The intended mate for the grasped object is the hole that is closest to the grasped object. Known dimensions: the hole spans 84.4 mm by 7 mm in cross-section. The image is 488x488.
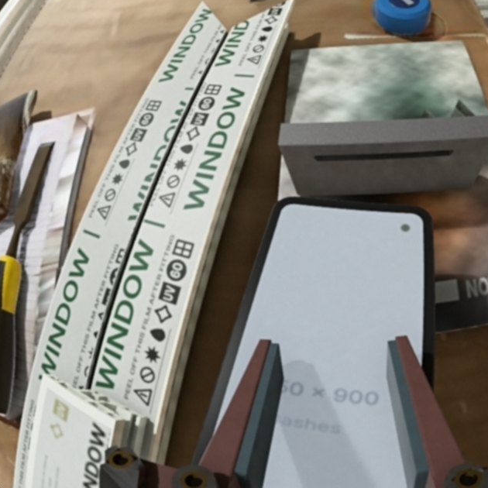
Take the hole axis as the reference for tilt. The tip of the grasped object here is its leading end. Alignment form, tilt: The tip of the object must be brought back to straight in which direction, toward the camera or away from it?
The tip must be brought back 16° toward the camera.
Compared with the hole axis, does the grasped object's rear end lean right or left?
Left
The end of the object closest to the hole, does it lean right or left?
It leans right.
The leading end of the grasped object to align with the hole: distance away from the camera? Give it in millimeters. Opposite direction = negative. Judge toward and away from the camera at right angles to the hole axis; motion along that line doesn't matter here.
7
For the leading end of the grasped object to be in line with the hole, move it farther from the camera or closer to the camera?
Farther
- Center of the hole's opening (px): (384, 156)
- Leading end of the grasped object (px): (353, 204)
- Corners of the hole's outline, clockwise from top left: (313, 155), (454, 149), (452, 155), (314, 161)
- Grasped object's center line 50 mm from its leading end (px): (341, 288)
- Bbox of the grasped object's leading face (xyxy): [288, 194, 418, 210]
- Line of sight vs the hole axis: 59°
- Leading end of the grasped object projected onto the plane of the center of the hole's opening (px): (352, 151)
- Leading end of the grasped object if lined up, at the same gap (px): (388, 207)
